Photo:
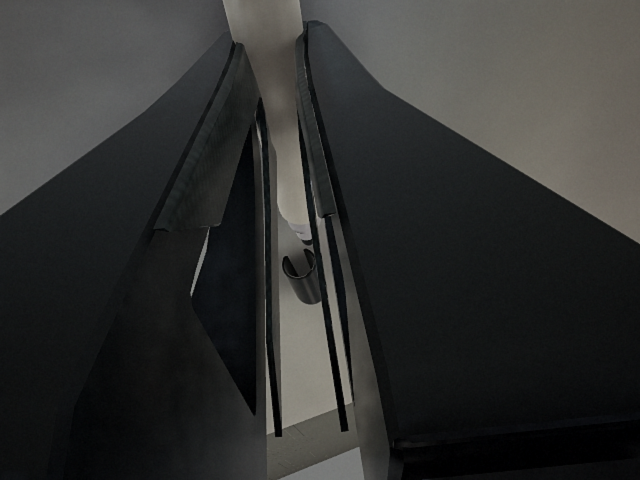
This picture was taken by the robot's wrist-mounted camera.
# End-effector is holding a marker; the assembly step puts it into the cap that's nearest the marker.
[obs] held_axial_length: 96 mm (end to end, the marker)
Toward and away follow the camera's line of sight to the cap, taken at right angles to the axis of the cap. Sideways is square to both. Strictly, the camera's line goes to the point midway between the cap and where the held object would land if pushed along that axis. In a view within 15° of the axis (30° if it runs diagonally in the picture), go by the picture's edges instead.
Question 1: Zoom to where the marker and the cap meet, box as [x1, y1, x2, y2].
[240, 170, 370, 300]
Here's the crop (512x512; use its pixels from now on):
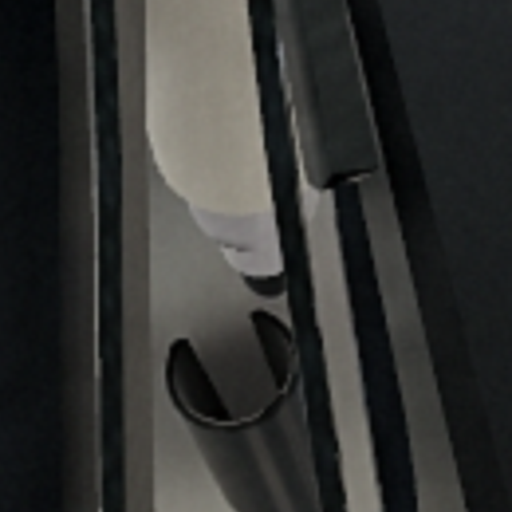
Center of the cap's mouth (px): (231, 364)
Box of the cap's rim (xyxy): [173, 311, 289, 419]
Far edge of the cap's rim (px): (210, 316)
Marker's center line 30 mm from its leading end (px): (225, 49)
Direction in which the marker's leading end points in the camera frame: [0.07, 0.46, 0.88]
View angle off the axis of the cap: 28°
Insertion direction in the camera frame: [0.17, 0.46, 0.87]
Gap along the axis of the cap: 15.1 mm
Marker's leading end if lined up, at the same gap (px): (187, 272)
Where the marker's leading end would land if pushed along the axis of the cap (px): (311, 384)
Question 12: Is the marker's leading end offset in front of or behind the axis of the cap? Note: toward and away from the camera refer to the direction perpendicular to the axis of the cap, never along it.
In front
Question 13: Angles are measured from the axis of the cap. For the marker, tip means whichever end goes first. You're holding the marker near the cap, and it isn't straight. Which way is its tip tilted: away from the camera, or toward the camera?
away
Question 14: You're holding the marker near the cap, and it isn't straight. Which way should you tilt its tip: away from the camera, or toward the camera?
toward
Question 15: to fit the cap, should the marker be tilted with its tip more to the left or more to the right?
right
